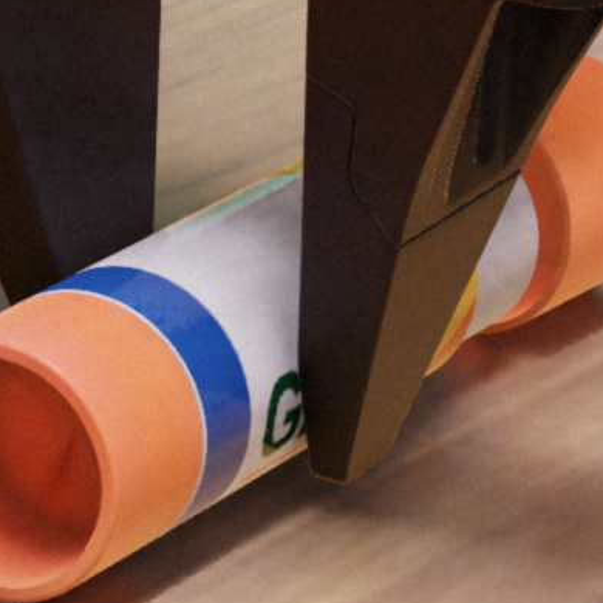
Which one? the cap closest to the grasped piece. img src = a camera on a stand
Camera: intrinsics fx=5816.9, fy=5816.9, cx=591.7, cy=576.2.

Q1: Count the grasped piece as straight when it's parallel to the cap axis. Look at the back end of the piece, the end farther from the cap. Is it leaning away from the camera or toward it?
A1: Toward it
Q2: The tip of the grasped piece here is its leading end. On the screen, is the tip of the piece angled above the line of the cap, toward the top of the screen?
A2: Yes
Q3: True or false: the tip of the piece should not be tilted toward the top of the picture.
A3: True
